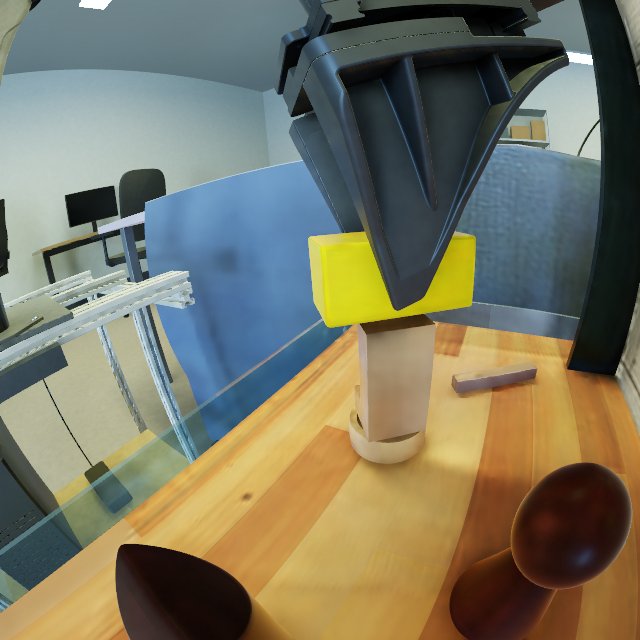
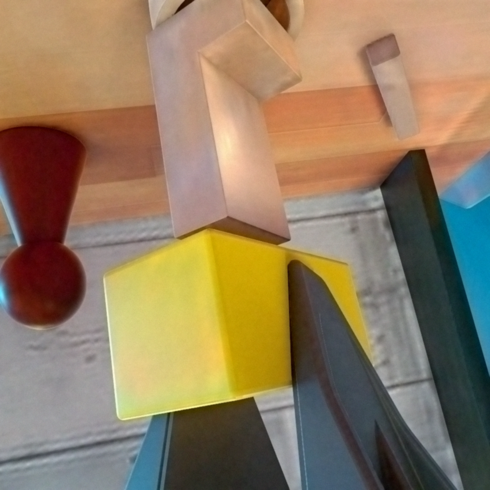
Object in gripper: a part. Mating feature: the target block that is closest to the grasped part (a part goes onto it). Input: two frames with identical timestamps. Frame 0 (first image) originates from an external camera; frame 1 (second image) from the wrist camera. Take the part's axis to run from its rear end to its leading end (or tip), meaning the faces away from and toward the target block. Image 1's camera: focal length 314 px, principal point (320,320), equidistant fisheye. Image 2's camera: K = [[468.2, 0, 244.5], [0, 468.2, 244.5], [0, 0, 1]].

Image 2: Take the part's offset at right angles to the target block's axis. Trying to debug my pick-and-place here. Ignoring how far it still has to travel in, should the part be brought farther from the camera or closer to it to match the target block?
Farther
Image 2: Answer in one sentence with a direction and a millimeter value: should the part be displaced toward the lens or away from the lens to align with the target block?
It should be displaced 1.5 mm away from the lens.
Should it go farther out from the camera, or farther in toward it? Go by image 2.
Farther out from the camera, 1.5 mm.
